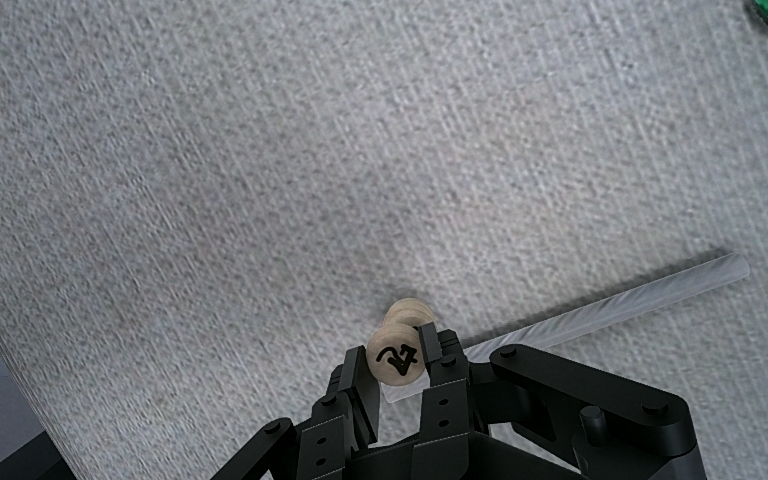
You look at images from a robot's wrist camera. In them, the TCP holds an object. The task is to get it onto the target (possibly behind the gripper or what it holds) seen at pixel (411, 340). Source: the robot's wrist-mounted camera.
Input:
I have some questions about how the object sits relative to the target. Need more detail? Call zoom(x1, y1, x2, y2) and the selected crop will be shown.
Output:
zoom(300, 250, 460, 410)
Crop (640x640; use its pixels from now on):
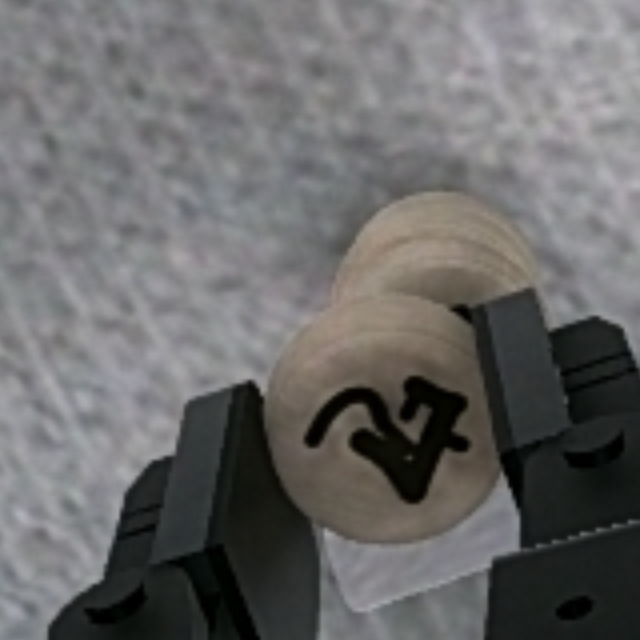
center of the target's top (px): [445, 363]
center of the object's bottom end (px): [386, 392]
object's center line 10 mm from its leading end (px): [389, 440]
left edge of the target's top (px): [340, 363]
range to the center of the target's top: 22.3 cm
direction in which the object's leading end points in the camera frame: [-0.01, -0.26, 0.97]
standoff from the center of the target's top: 16.3 mm
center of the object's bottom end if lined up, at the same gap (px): [447, 417]
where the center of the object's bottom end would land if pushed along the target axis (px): [388, 340]

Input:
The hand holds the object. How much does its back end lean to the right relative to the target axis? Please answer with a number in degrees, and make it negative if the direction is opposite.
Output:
+3

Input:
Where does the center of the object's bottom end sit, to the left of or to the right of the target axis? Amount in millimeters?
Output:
left, 6.4 mm

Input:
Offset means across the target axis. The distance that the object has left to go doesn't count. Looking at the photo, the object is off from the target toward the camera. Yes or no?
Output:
Yes

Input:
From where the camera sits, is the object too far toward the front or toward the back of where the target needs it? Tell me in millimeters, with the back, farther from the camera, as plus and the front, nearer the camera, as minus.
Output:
-2.7 mm

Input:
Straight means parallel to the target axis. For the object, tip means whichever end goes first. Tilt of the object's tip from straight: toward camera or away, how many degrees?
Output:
Toward, 7°

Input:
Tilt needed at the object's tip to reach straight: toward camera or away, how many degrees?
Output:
Away, 7°
